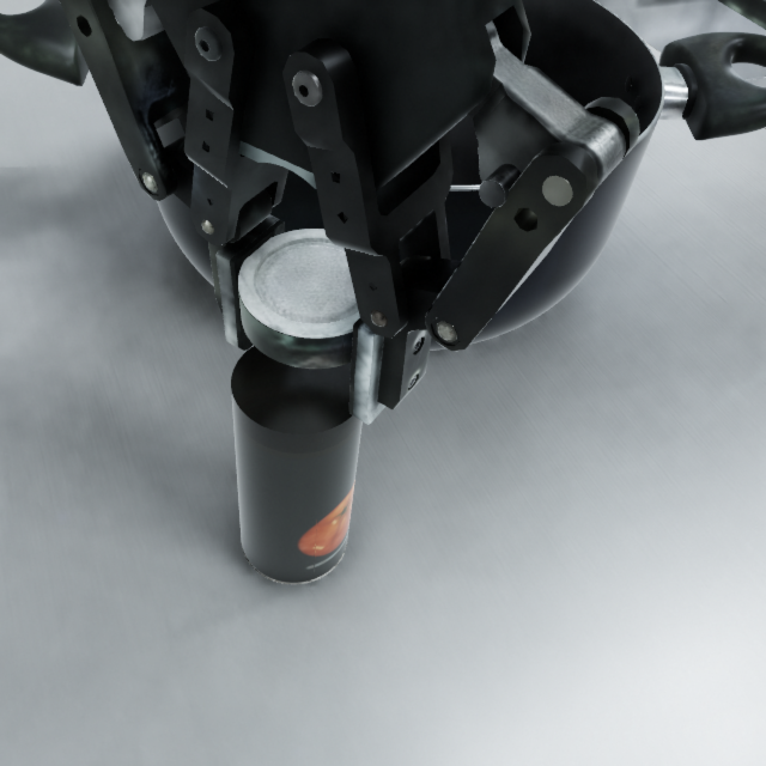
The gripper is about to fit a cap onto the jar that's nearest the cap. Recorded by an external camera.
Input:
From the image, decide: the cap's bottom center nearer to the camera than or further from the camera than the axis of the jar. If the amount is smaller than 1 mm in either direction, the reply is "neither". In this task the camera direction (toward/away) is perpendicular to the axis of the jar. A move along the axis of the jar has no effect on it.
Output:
Further

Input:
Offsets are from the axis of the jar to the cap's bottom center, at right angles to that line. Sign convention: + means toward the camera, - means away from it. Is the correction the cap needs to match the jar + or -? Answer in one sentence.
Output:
The correction is +.

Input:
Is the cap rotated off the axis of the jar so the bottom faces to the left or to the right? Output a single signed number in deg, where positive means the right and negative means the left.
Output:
+2

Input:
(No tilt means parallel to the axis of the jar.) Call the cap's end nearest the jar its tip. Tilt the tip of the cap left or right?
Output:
Left

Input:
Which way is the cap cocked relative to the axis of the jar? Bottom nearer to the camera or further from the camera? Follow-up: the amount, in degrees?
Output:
3° further
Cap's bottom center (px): [315, 312]
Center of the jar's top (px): [299, 381]
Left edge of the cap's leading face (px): [241, 310]
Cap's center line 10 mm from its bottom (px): [315, 286]
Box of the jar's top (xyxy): [230, 333, 366, 434]
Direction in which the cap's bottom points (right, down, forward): [-0.06, 0.62, 0.78]
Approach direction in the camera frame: [-0.10, 0.67, 0.74]
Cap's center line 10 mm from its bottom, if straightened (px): [316, 285]
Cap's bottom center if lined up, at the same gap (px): [301, 317]
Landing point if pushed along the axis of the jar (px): [312, 375]
